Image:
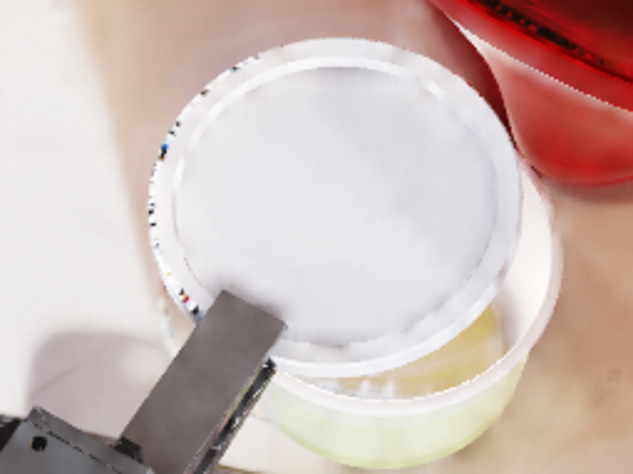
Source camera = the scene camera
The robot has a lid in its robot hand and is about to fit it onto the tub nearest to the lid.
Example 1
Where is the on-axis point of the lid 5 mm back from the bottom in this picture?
x=334, y=201
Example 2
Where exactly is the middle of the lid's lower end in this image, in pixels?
x=334, y=208
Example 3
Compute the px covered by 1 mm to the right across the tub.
2.9
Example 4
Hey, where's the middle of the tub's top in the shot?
x=380, y=249
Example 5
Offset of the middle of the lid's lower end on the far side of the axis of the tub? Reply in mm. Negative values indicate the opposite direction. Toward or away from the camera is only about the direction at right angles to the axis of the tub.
+7.2
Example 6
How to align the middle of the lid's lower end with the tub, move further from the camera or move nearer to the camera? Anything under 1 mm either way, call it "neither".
nearer
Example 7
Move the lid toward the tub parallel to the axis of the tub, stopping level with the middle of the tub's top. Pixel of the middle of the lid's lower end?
x=335, y=230
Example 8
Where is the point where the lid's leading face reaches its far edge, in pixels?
x=332, y=45
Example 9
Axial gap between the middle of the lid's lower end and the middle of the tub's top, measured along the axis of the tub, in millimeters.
17.2 mm
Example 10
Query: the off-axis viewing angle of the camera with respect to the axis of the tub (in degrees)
27
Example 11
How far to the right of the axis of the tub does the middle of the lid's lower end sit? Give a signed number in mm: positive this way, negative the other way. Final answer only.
-15.1
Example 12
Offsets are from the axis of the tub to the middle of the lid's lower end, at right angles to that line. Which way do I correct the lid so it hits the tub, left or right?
right
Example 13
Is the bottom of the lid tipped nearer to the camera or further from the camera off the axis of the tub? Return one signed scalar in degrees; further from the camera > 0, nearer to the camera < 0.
-1
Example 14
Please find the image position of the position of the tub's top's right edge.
x=562, y=247
